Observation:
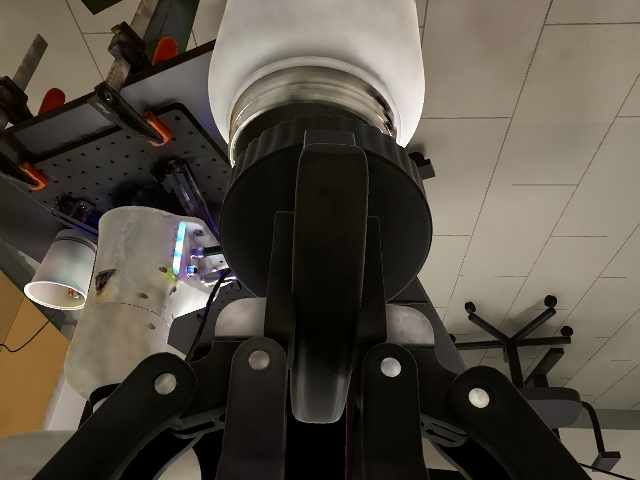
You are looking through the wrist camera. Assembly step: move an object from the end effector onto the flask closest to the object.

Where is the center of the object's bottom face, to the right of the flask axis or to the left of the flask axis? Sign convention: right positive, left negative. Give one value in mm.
+6.1
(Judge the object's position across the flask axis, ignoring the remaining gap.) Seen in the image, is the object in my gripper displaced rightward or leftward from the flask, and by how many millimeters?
Rightward, 6.1 mm
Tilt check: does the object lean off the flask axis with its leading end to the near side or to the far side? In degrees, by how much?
far side, 19°
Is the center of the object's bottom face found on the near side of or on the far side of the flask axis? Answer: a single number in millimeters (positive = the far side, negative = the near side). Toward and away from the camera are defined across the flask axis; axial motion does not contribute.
-0.4
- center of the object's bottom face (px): (325, 205)
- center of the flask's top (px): (311, 164)
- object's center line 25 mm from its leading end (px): (323, 247)
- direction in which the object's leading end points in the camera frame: [0.03, -0.57, 0.82]
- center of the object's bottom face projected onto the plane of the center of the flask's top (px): (327, 165)
